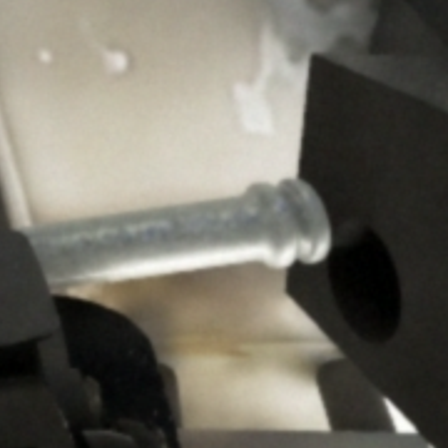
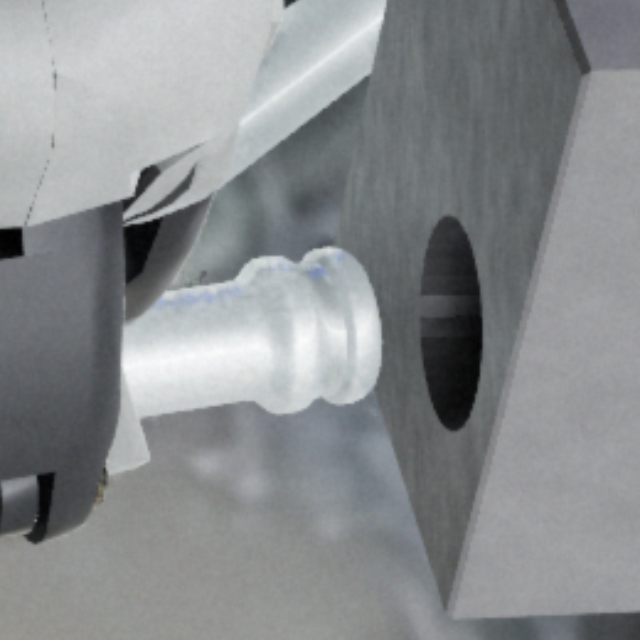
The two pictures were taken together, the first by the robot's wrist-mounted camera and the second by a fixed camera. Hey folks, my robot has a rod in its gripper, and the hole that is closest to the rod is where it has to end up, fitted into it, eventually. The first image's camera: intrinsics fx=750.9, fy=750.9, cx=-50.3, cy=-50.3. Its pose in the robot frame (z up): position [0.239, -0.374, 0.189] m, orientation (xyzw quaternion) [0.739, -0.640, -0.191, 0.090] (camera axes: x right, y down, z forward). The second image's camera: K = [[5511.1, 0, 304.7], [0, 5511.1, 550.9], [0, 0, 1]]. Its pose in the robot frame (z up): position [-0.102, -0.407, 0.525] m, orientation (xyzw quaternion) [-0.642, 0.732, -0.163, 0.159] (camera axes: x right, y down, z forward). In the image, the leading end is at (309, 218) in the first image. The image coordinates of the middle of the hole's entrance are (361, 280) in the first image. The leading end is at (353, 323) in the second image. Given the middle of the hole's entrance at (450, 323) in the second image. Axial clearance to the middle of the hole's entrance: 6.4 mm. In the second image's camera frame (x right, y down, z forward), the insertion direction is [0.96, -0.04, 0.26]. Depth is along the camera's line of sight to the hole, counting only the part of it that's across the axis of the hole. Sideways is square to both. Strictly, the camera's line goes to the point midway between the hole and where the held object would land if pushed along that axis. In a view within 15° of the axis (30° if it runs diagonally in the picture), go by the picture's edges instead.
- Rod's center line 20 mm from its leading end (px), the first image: (204, 233)
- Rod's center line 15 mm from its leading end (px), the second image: (205, 346)
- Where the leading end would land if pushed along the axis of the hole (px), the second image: (418, 321)
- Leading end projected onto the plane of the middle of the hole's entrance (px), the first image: (342, 218)

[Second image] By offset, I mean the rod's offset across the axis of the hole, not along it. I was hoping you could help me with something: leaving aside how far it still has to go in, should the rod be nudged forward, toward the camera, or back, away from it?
forward

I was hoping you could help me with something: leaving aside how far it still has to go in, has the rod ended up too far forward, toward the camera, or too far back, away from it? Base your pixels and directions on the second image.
back

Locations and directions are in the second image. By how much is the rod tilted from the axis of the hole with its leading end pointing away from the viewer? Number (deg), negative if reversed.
6

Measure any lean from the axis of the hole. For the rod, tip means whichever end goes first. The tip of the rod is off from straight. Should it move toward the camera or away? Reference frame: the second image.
toward

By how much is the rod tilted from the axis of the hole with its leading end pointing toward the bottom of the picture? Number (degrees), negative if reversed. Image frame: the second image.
-7
